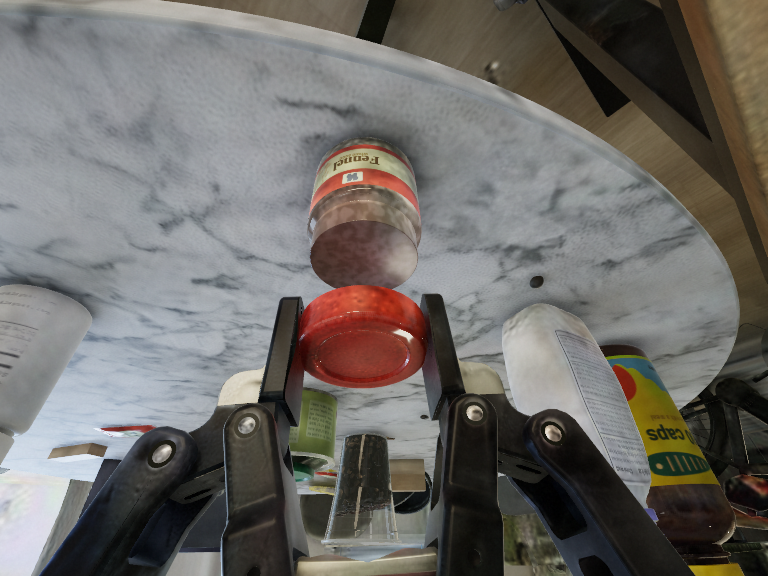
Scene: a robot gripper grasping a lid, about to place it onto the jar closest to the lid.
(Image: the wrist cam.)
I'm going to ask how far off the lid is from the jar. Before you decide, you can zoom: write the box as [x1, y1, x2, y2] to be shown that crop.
[260, 200, 470, 410]
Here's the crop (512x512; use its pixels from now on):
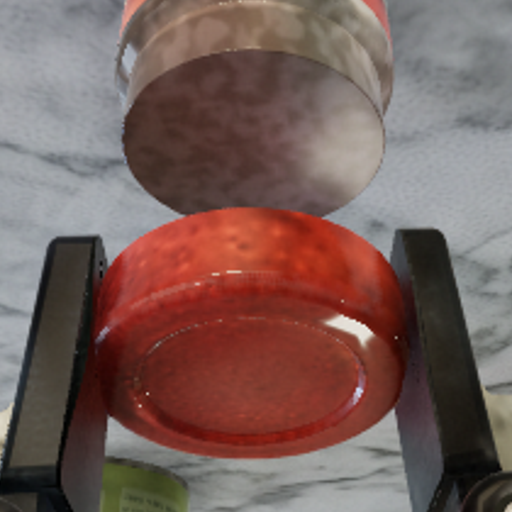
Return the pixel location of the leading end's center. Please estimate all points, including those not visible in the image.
(252, 310)
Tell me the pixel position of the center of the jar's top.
(254, 151)
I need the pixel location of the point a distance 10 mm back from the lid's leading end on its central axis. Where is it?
(251, 369)
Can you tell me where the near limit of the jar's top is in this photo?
(255, 48)
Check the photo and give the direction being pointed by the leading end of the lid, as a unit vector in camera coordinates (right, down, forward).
[-0.04, -0.73, 0.69]
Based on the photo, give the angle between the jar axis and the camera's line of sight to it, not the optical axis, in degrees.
47
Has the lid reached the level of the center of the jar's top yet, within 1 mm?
No
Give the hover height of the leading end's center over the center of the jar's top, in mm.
21
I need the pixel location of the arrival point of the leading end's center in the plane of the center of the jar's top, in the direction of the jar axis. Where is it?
(253, 197)
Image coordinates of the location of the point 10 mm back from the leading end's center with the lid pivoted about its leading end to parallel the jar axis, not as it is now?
(251, 372)
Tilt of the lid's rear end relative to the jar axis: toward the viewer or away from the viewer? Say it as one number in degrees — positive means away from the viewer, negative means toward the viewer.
-5
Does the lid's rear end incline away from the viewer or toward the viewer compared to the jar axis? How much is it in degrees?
5° toward
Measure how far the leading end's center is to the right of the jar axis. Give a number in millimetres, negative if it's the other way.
0
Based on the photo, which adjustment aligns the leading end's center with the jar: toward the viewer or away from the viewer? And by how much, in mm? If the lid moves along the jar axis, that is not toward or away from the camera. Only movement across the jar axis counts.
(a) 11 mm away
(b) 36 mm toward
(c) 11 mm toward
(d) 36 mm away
c
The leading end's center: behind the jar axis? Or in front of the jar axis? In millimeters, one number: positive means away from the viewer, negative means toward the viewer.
11
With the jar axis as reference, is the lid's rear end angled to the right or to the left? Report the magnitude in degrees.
0°
